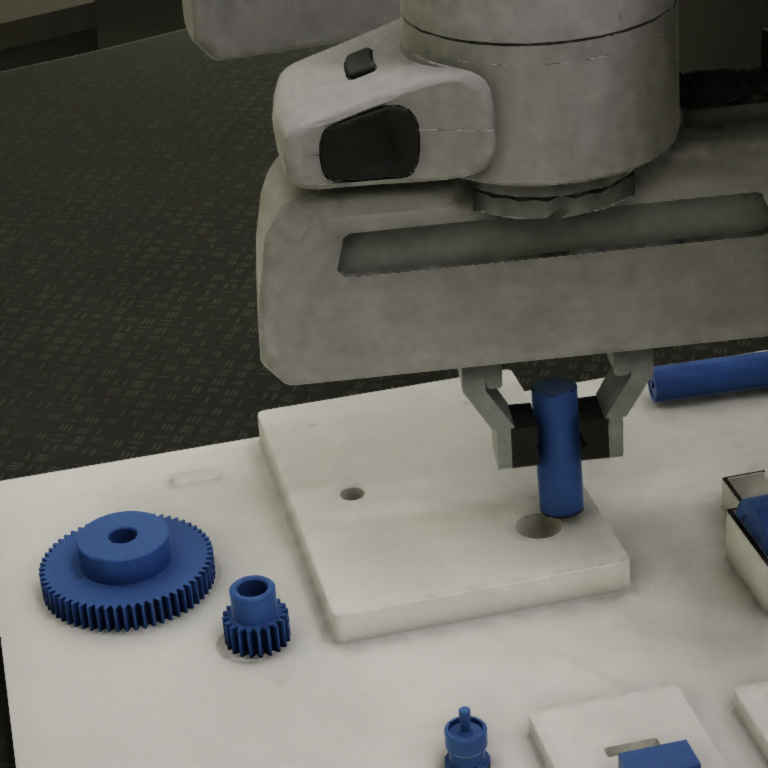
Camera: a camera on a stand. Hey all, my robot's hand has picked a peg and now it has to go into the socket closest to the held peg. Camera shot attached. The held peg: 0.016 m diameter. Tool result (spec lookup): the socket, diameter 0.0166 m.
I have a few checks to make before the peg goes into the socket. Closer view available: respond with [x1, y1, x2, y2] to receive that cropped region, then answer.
[460, 320, 690, 550]
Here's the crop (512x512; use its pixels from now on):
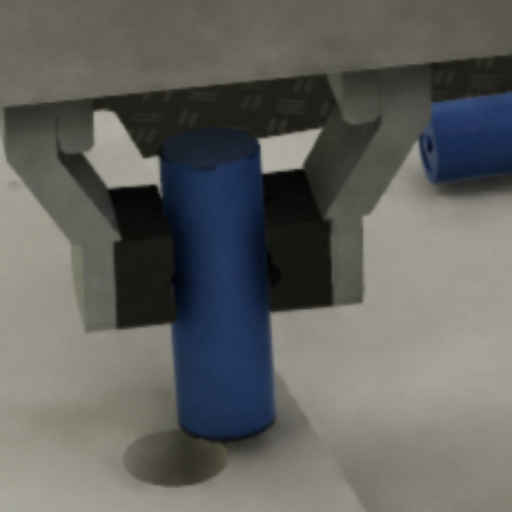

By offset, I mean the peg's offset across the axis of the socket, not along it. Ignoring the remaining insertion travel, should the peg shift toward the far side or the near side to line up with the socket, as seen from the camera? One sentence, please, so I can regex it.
It should shift toward the near side.

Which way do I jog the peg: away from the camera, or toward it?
toward

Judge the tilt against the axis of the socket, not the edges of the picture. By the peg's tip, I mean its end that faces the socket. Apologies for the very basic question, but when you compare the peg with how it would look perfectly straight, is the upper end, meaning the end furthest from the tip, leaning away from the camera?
Yes

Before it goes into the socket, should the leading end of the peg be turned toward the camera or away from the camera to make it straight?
away

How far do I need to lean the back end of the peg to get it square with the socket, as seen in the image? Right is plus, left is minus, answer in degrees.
2°

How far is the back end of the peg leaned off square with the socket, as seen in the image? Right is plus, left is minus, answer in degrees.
-2°

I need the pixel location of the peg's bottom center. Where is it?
(227, 420)

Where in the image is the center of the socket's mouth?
(175, 457)

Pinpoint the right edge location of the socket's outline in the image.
(228, 456)

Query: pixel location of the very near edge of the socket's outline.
(175, 486)

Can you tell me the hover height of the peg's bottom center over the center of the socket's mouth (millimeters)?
1.5 mm

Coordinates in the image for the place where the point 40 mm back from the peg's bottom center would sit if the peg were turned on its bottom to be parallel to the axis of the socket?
(220, 204)

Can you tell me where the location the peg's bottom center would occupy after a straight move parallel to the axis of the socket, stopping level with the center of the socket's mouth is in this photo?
(227, 428)
